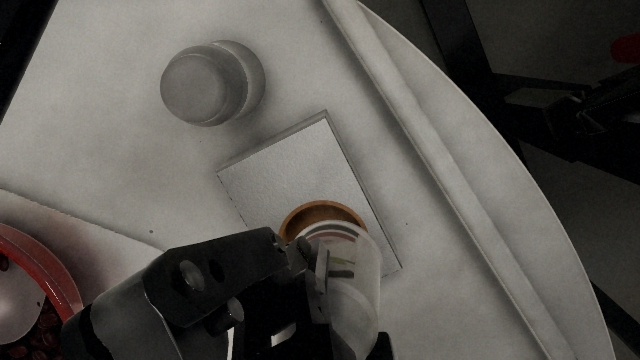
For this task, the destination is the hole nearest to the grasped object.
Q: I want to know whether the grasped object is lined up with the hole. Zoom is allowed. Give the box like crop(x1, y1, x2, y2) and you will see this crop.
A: crop(250, 160, 450, 360)
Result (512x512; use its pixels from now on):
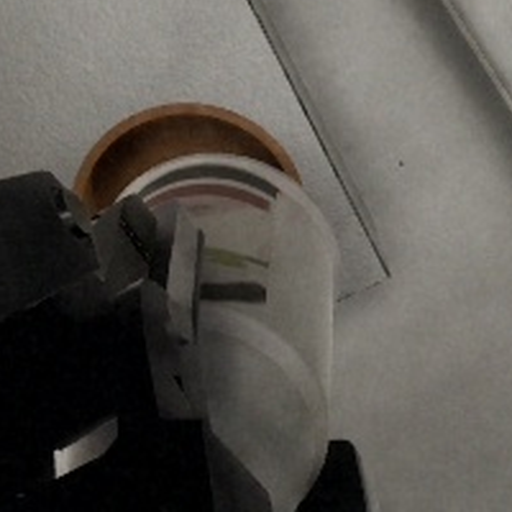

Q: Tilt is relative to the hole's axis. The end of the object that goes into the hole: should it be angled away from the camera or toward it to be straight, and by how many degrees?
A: Away from the camera, 3°

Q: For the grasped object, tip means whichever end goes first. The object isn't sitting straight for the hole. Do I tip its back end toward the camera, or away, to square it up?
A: Toward

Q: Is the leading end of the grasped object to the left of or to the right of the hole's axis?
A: Right

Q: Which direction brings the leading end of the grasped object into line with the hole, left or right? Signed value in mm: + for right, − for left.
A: -6.1

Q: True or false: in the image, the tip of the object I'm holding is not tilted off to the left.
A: True

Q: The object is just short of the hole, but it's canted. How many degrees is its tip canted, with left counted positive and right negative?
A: -5°

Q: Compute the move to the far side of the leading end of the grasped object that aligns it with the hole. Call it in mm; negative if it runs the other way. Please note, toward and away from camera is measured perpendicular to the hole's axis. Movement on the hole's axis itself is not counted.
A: 5.2

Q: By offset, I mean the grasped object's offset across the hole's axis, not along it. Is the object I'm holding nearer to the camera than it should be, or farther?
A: It's nearer than it should be.

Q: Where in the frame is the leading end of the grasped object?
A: [218, 264]

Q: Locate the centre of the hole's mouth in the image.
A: [187, 216]

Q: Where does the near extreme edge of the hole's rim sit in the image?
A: [190, 113]

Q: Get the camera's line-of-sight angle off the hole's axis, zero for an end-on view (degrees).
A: 22 degrees

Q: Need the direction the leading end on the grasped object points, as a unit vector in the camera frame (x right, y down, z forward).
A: [0.11, -0.29, 0.95]

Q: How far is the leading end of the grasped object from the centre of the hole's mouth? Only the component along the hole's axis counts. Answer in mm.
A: 35.0 mm

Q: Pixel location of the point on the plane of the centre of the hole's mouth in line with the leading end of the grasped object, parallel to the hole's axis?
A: [217, 193]
